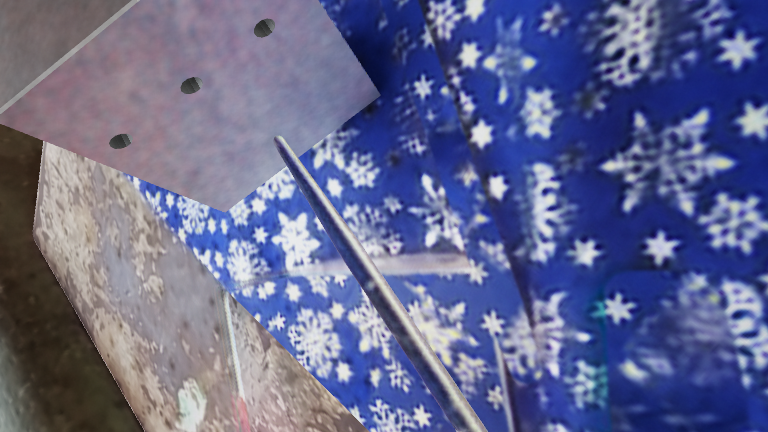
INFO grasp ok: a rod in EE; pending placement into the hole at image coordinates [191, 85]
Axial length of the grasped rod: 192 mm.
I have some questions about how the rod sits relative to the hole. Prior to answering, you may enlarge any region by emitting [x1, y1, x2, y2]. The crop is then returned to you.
[70, 0, 380, 310]
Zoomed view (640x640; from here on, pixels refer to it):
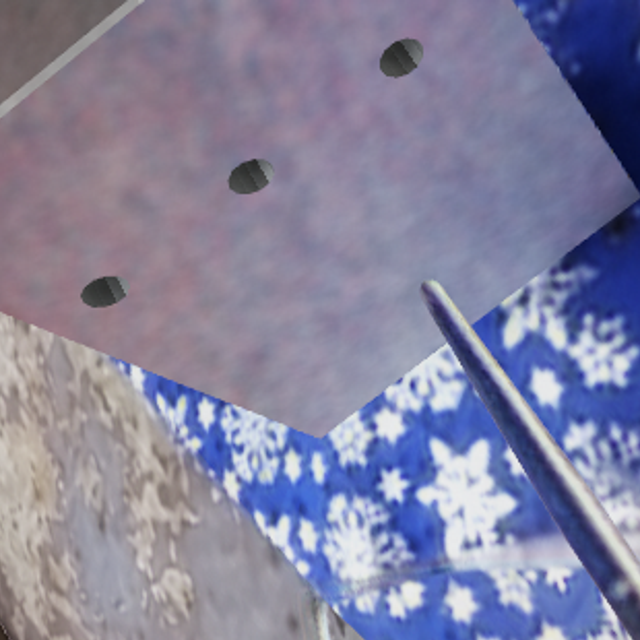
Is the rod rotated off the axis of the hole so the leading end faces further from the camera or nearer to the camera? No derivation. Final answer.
nearer
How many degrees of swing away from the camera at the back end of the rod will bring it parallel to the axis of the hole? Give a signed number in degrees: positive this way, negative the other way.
-4.5
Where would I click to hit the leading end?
(423, 280)
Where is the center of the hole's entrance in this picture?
(251, 176)
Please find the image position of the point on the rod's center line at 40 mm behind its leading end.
(634, 598)
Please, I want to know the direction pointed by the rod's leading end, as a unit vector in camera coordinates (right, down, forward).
[-0.55, -0.80, 0.25]
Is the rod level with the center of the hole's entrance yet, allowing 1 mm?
no
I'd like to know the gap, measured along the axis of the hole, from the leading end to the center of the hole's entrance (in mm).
22 mm
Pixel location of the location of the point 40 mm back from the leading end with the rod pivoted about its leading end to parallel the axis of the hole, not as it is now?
(623, 598)
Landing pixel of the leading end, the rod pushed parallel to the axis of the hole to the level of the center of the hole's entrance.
(330, 132)
